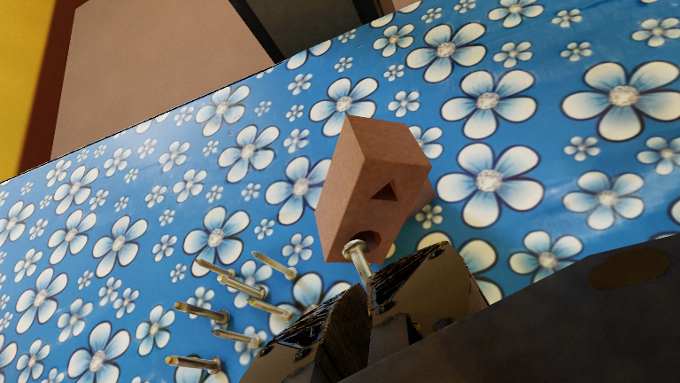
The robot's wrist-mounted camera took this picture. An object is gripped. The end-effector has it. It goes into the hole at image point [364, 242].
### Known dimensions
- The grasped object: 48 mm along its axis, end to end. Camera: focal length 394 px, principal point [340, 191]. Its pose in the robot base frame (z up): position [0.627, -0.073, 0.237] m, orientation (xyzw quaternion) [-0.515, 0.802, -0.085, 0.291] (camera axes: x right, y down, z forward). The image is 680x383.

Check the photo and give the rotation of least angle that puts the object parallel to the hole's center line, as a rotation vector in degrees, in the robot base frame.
[-1, 8, -5]
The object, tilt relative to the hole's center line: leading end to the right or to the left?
Left
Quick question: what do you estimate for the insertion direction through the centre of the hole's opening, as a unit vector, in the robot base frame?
[0.97, 0.00, -0.25]
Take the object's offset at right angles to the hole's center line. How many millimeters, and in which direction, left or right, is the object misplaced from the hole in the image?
6 mm, left
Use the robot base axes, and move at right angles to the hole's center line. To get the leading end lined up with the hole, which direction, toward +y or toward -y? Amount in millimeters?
-y, 3 mm
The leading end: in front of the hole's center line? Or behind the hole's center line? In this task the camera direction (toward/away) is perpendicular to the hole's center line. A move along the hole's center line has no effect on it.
In front
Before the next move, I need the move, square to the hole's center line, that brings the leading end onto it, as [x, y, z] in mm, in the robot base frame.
[-3.1, -2.8, -12.0]
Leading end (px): [352, 245]
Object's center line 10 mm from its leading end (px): [361, 263]
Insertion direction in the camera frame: [-0.20, -0.64, 0.74]
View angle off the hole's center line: 50°
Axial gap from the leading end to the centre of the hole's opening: 9 mm
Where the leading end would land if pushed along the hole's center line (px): [348, 230]
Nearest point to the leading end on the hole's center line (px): [369, 256]
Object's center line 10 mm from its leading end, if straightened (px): [358, 263]
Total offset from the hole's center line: 13 mm
